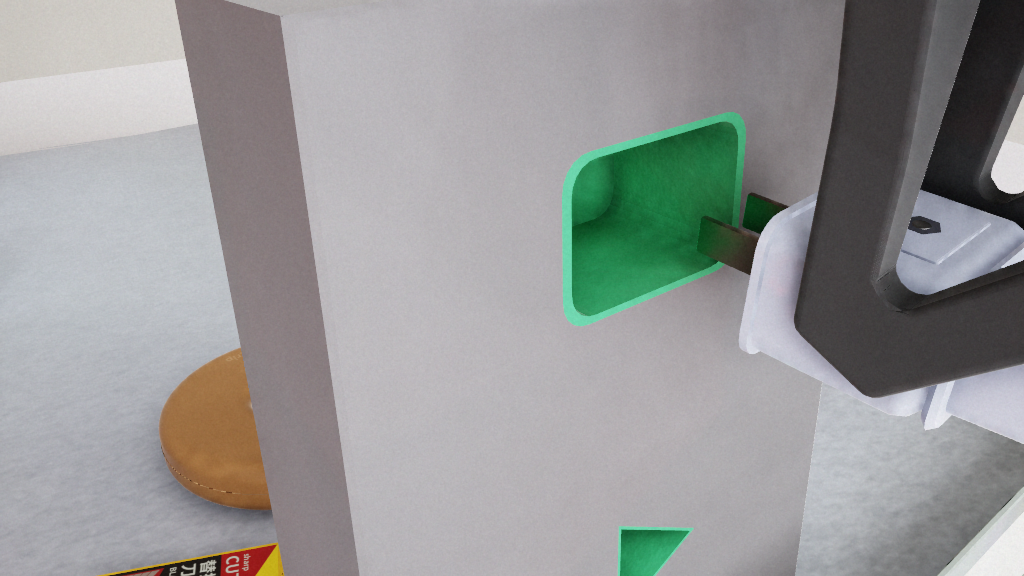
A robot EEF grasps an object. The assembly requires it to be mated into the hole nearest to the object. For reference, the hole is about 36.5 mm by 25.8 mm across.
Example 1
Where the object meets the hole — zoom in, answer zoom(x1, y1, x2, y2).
zoom(430, 20, 860, 450)
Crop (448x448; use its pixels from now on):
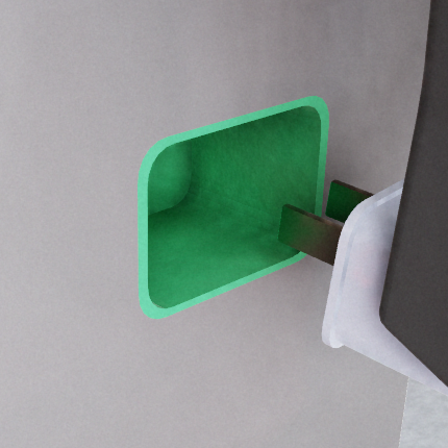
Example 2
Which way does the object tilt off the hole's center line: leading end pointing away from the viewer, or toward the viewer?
toward
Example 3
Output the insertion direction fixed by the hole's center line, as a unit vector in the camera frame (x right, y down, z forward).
[-0.61, -0.34, 0.72]
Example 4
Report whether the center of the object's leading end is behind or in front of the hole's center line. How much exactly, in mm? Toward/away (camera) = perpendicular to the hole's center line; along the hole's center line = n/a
behind, 10.7 mm
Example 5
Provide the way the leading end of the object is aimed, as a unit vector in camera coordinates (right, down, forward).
[-0.69, -0.39, 0.60]
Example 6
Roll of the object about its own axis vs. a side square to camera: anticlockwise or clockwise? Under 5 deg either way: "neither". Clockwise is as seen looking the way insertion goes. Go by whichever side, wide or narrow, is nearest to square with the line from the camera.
anticlockwise
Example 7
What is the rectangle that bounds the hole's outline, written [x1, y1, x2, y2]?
[147, 99, 323, 317]
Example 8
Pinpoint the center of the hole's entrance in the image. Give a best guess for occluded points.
(238, 205)
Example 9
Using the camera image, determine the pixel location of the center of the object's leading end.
(306, 209)
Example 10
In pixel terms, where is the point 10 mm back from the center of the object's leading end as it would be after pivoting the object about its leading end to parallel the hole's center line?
(358, 228)
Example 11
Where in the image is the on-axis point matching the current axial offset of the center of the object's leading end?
(258, 213)
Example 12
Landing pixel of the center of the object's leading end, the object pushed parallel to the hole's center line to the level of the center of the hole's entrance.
(285, 201)
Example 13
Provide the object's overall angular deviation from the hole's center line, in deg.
8.9 deg
